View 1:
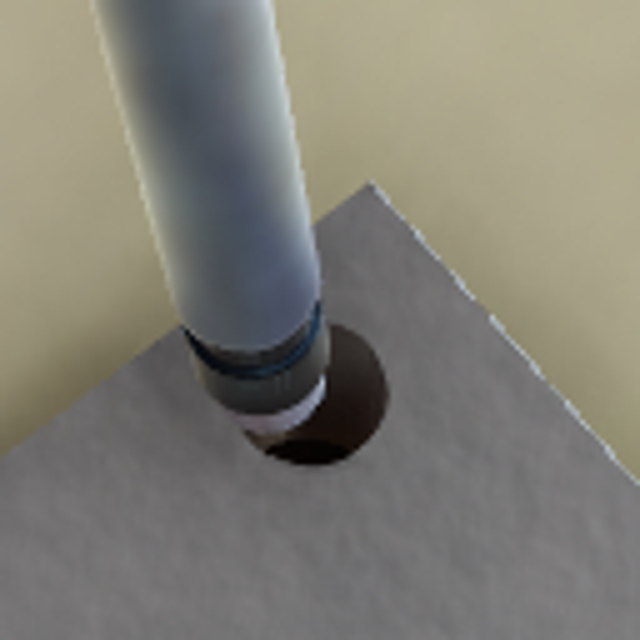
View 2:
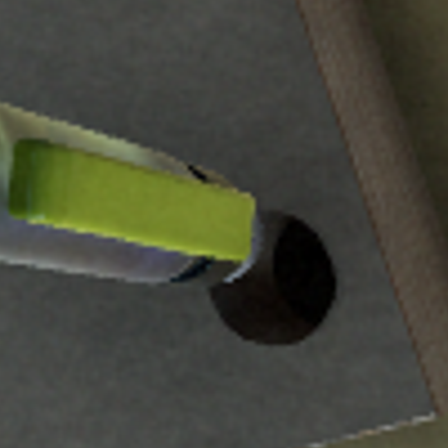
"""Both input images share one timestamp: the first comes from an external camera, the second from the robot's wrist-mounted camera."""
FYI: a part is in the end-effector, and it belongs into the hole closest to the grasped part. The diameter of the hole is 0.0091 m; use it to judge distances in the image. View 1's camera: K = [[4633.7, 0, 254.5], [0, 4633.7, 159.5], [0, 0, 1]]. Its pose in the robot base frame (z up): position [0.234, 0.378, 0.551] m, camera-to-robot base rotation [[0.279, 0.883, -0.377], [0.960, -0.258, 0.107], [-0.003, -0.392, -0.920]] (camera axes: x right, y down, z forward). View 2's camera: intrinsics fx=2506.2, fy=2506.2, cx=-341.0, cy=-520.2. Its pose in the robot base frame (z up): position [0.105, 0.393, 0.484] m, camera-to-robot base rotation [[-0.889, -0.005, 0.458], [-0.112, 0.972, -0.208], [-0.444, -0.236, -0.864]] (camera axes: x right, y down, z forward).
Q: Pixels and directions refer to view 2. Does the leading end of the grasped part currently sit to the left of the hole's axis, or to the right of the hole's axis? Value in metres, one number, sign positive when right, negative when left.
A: -0.001

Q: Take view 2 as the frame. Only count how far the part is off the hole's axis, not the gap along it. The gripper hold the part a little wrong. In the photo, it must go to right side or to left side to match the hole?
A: Right side

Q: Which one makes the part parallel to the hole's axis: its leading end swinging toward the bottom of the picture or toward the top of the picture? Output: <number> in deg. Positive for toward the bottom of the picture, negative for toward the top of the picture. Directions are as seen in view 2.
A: -4.6

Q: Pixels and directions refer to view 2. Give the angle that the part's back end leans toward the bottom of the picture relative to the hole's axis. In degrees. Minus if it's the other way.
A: -4.6

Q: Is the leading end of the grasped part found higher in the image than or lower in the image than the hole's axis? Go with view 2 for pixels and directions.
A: Higher

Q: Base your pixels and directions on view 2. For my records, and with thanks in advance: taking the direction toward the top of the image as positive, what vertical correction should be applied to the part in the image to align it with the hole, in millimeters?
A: -3 mm
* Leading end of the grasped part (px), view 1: x=268, y=381
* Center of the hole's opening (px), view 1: x=309, y=391
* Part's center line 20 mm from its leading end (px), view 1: x=240, y=261
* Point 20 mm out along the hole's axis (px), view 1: x=312, y=262
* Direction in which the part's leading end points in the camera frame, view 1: [0.07, 0.35, 0.93]
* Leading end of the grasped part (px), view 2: x=217, y=232
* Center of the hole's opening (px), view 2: x=269, y=277
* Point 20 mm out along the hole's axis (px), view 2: x=194, y=290
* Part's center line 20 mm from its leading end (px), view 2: x=129, y=212
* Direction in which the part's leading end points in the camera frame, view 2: [0.45, 0.31, 0.84]
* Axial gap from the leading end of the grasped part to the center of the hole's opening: 0.008 m
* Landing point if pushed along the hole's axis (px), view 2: x=247, y=230
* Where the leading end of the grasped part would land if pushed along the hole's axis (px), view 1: x=268, y=432

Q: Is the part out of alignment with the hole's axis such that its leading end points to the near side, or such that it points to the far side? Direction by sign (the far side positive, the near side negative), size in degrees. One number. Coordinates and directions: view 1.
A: 2.4

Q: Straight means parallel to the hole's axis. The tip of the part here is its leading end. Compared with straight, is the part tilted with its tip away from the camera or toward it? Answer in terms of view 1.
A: It's tilted with its tip away from the camera.
